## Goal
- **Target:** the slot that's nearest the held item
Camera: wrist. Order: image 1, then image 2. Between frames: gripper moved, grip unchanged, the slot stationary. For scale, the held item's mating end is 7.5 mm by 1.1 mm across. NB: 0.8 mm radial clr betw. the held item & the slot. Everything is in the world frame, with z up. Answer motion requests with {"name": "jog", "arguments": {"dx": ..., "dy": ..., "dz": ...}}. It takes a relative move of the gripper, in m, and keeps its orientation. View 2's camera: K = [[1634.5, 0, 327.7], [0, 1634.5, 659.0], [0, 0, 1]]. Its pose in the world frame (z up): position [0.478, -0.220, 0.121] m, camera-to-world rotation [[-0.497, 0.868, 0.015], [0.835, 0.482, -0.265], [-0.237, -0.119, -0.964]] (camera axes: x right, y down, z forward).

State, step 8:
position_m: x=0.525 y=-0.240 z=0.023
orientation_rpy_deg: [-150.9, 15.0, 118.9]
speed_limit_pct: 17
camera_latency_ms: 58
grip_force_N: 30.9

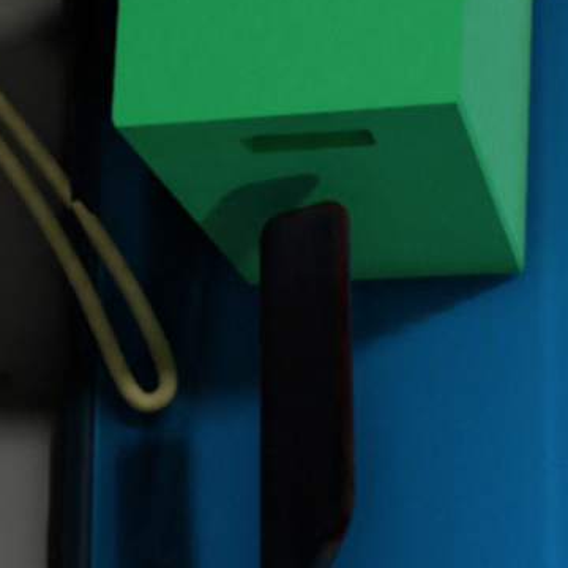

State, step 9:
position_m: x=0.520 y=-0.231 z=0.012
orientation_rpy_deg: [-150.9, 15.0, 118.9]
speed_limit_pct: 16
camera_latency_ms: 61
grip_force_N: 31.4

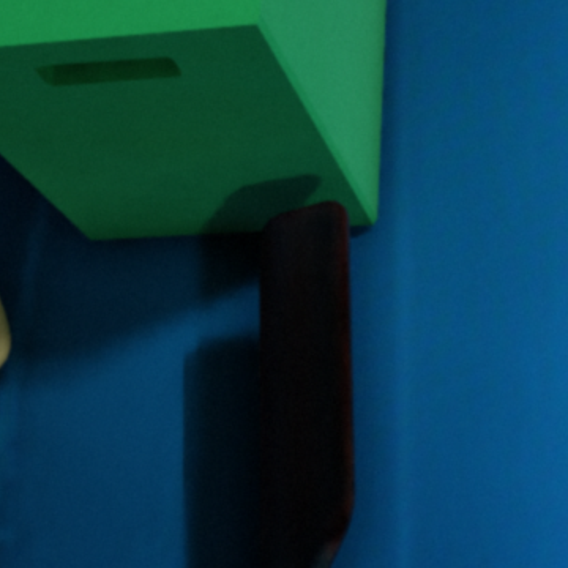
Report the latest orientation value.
[-150.9, 15.0, 118.9]

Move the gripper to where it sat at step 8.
{"name": "jog", "arguments": {"dx": 0.005, "dy": -0.009, "dz": 0.011}}
